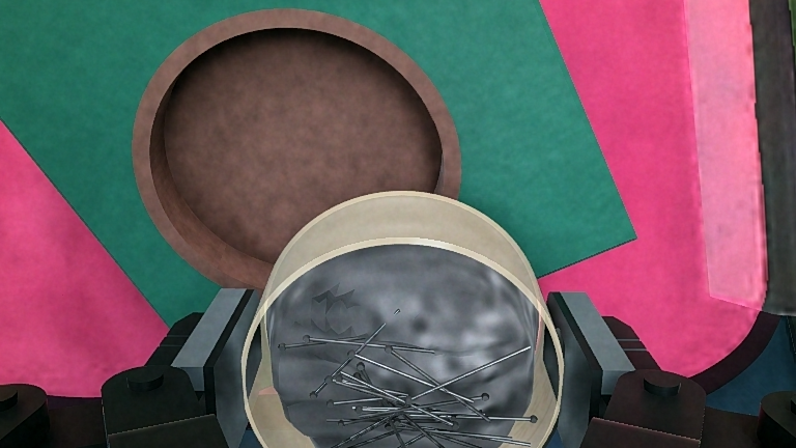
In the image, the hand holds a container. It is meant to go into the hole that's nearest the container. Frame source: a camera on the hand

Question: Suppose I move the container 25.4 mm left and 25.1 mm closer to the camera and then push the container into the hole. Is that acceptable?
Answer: No. Tilt the container's rear end 8 degrees farther from the camera, pivoting on its leading end. Then make that move, and push it straight in.
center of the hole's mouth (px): (297, 173)
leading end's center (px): (402, 321)
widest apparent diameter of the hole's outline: 297 px
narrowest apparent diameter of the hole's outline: 263 px
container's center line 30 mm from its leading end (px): (402, 404)
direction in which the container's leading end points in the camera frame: [0.01, -0.36, 0.93]
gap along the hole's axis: 11.8 mm
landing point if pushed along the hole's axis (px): (402, 289)
